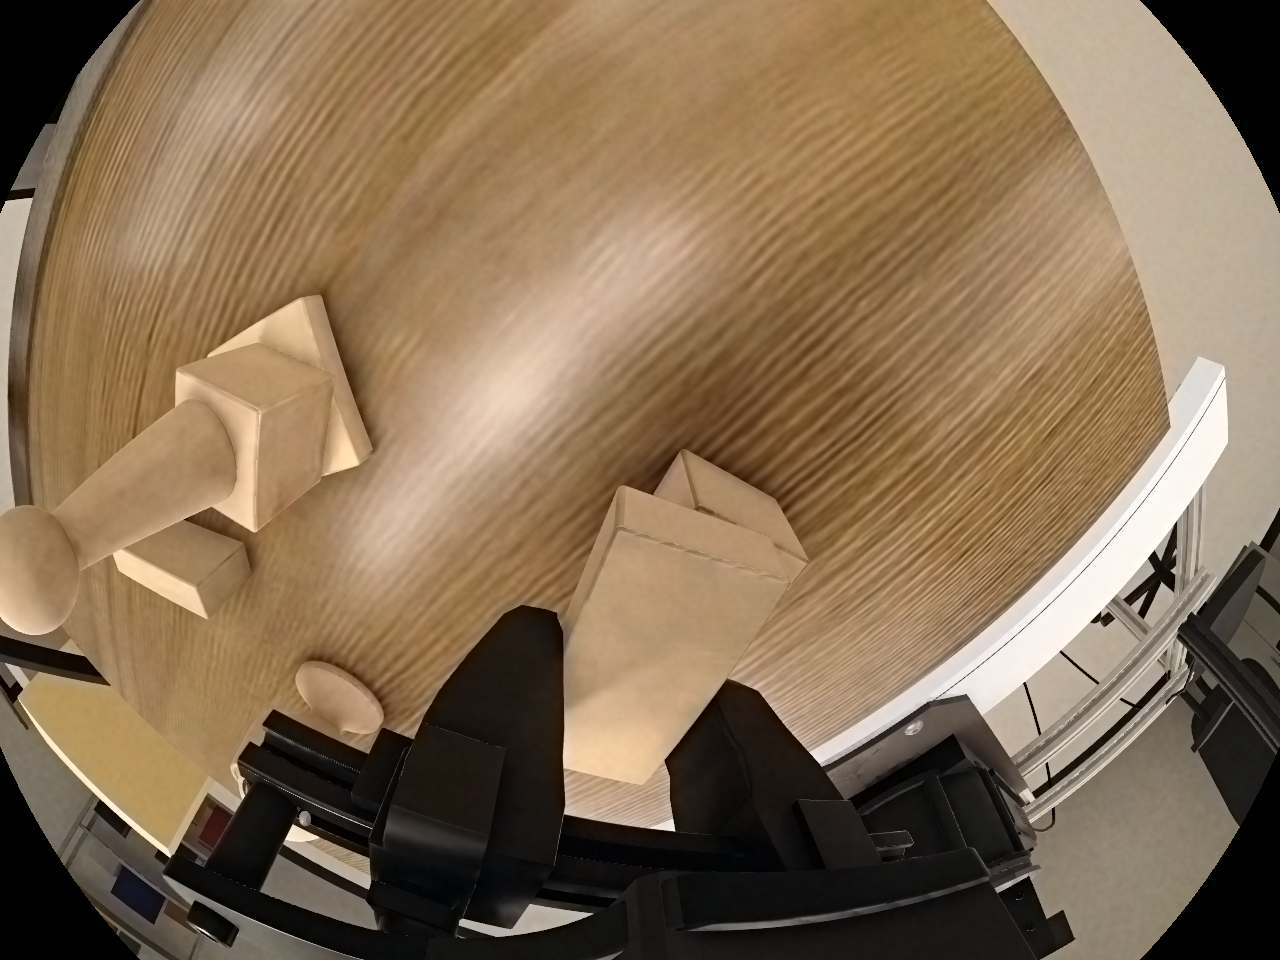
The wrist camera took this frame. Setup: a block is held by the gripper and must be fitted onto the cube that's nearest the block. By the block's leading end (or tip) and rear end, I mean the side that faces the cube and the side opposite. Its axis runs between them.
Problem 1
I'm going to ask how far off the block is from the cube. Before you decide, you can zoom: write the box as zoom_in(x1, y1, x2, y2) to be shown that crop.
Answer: zoom_in(360, 310, 950, 900)
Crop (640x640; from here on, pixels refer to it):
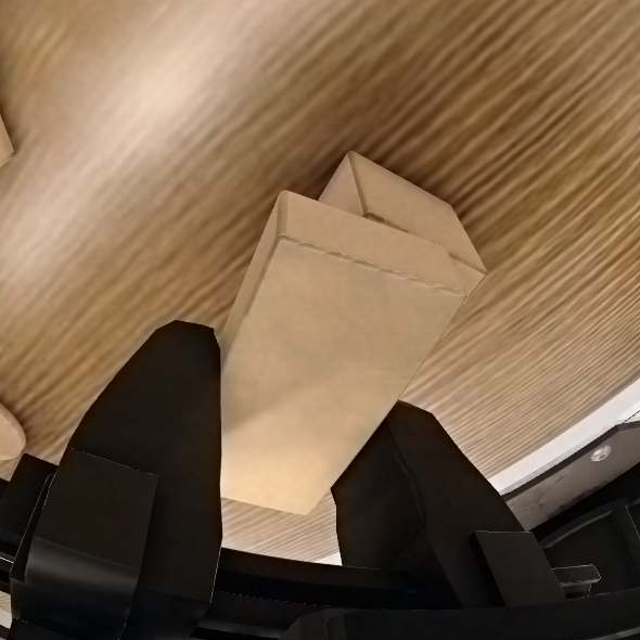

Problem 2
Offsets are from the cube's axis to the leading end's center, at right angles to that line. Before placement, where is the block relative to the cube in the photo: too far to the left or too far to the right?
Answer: It's too far to the left.

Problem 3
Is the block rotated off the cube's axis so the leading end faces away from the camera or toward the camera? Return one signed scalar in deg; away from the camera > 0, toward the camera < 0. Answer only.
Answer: +1

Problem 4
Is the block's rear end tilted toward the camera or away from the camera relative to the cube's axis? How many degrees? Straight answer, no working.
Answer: toward, 1°

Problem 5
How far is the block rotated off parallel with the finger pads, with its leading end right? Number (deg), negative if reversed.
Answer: 0

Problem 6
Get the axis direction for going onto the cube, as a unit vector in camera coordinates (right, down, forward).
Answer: [-0.01, -0.41, 0.91]

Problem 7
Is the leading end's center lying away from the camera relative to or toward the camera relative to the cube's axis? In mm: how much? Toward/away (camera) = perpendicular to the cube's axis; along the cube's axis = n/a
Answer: away, 1.9 mm

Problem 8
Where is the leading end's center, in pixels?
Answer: (296, 357)

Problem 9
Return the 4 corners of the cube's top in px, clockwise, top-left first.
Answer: (367, 208), (492, 272), (404, 376), (284, 329)

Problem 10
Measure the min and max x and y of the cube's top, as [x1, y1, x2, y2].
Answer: [284, 208, 492, 376]

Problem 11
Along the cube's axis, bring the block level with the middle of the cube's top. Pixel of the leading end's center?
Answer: (296, 321)

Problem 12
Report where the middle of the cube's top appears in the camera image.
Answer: (388, 303)

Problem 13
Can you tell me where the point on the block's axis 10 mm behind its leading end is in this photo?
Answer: (296, 396)

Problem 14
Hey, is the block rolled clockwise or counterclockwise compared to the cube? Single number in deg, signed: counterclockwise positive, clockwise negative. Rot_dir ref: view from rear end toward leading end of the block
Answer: +7

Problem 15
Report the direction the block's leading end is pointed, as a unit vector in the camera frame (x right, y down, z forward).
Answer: [-0.02, -0.40, 0.92]

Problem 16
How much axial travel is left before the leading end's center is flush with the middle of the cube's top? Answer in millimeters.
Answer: 10.4 mm

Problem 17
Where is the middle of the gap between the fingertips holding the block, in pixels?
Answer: (279, 404)
